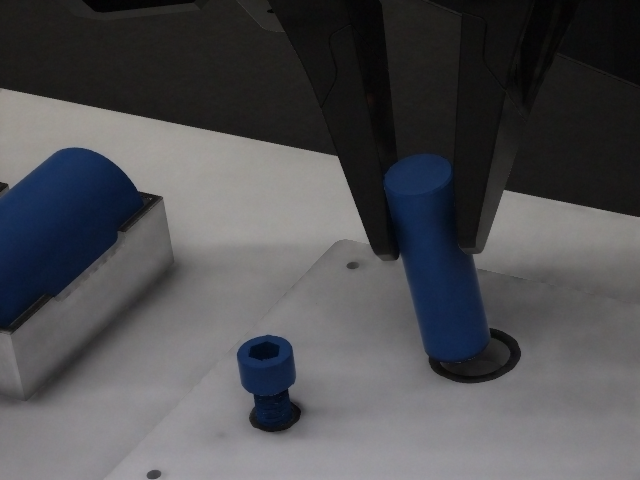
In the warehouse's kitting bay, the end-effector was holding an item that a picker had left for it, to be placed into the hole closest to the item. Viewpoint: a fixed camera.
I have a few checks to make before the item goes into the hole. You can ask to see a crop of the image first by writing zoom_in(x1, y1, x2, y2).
zoom_in(320, 100, 640, 420)
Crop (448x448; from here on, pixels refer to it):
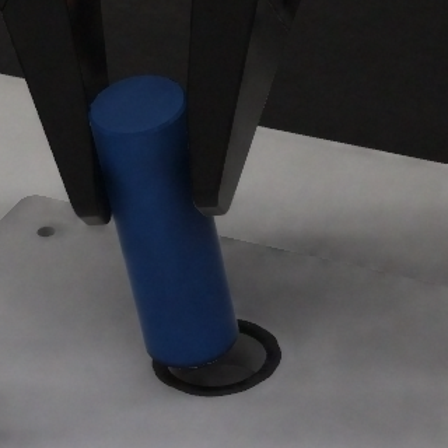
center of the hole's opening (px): (215, 356)
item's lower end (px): (192, 338)
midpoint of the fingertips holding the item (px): (157, 217)
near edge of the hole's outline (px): (218, 386)
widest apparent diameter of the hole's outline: 101 px
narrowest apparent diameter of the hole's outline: 59 px
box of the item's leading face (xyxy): [145, 307, 238, 370]
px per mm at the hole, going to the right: 6.0
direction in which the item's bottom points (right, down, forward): [0.21, 0.77, 0.60]
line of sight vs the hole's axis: 54°
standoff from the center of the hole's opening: 4.9 mm
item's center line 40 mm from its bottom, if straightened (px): (172, 134)
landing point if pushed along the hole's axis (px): (194, 362)
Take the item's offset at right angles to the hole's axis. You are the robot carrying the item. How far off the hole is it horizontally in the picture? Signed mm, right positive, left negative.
-3.7 mm
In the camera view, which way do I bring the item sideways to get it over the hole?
To the right
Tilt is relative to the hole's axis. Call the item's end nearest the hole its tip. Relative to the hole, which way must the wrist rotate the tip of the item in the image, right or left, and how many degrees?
Left, 6 degrees
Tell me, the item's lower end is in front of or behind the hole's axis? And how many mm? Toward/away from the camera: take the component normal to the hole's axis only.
in front, 1.1 mm
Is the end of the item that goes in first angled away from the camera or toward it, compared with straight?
away
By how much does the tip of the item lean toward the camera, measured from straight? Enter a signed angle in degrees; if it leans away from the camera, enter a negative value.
-5°
